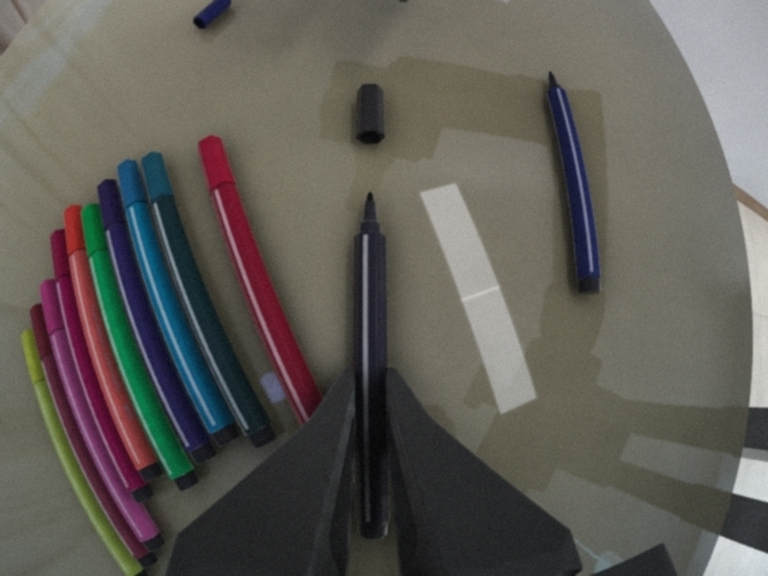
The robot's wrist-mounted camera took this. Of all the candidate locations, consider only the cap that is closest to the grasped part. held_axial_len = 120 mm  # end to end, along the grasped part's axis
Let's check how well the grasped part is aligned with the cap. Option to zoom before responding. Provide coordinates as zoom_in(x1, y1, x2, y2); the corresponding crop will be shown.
zoom_in(260, 80, 450, 270)
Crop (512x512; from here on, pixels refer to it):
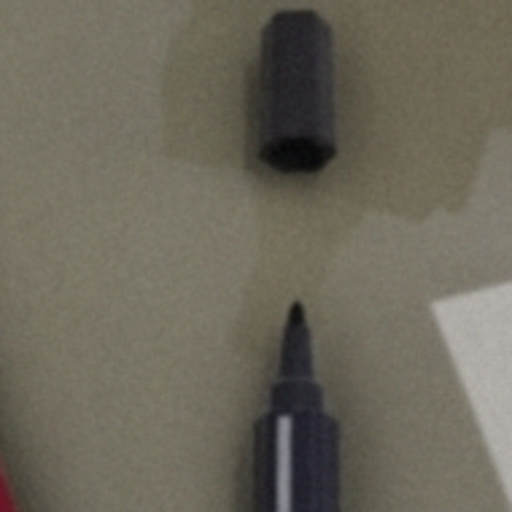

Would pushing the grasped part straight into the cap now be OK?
Yes. It's lined up and straight, so slide it straight in.

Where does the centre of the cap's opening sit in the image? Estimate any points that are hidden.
(297, 154)

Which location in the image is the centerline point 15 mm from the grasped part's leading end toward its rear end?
(296, 402)

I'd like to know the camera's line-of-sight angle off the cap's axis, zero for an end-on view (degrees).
53

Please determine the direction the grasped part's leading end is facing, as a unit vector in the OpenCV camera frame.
[-0.01, -0.97, 0.22]

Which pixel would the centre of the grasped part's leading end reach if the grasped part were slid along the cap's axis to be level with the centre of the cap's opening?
(295, 151)

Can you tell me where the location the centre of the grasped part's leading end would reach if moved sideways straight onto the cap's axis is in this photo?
(299, 302)
